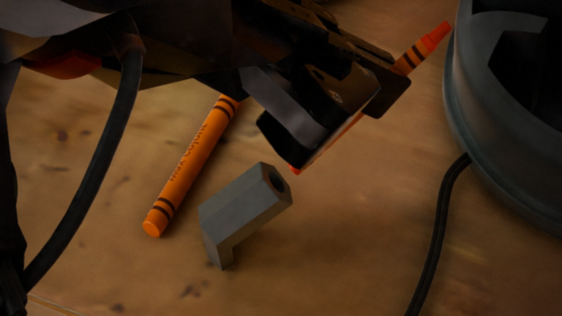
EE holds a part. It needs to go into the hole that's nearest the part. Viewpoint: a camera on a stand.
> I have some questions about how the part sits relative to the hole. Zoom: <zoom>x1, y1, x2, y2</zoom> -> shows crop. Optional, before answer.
<zoom>230, 110, 330, 210</zoom>
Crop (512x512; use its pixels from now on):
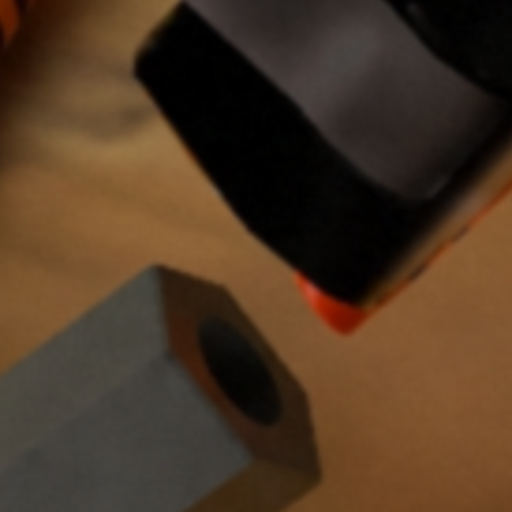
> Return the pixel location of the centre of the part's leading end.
x=318, y=304
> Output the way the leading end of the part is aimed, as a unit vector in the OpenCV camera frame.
[-0.71, 0.66, 0.23]
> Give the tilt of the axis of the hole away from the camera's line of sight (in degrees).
69.9
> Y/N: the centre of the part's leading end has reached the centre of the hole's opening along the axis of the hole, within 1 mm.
no
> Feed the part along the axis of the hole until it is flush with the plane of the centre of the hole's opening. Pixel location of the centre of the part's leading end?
x=235, y=364
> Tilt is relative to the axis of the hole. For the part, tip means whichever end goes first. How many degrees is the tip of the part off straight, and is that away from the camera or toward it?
6.0°, toward the camera
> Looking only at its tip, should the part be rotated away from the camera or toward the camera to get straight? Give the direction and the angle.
Away from the camera, 6.0°
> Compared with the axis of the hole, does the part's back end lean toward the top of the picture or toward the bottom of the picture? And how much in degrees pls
6.5° up
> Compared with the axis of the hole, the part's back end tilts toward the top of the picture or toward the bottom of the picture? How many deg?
6.5° up
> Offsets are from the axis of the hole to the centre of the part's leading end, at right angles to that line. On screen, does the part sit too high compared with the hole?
Yes
